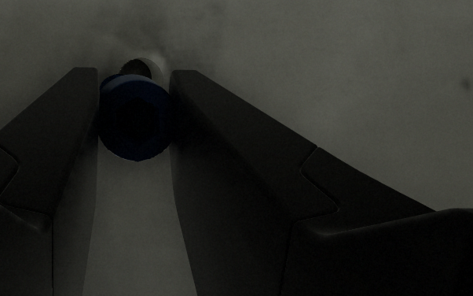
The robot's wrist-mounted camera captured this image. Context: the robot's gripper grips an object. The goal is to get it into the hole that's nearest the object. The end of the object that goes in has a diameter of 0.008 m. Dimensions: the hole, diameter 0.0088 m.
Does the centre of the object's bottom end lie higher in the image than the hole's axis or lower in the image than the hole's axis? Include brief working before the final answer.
Leading end at (118, 94), hole at (140, 81)
Gap along the axis ≈ 1.7 mm
Pushed straight in, it lands at (117, 94)
Its miss has a component of 12.9 px down in the image
Scale that way ≈ 5.11 px/mm
Offset = 12.9 / 5.11 = 2.5 mm
=> Lower
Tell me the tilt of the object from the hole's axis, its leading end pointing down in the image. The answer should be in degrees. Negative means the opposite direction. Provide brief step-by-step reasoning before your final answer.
Leading end at (118, 94)
20 mm back along its center line: (131, 112)
If it were straight, that would be at (131, 101)
The difference has a component of 10.7 px down in the image
At about 6.12 px/mm, that's 10.7 / 6.12 = 1.7 mm
Its rear end leans asin(1.7 / 20) = 5° that way, so its leading end points up in the image
=> -5
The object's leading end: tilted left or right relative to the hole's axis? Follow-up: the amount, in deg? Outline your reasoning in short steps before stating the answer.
Leading end at (118, 94)
20 mm back along its center line: (131, 112)
If it were straight, that would be at (131, 101)
The difference has a component of 0.6 px left
At about 6.06 px/mm, that's 0.6 / 6.06 = 0.1 mm
Its rear end leans asin(0.1 / 20) = 0° that way
=> 0°
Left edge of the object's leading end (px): (97, 94)
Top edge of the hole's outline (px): (140, 58)
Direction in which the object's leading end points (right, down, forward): [-0.06, -0.07, 1.00]
